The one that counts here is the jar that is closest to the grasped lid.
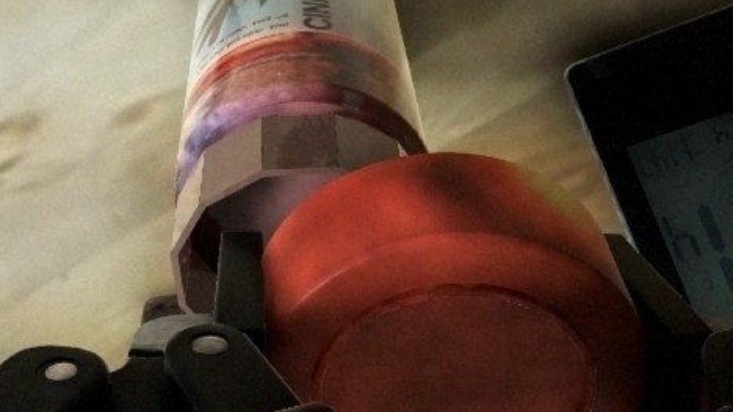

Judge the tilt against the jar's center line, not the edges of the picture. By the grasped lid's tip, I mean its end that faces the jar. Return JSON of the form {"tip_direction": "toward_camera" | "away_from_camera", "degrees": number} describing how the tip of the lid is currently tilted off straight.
{"tip_direction": "away_from_camera", "degrees": 4}
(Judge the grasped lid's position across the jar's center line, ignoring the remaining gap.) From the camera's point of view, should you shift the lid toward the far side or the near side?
The far side
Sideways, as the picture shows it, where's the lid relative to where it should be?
Too far right
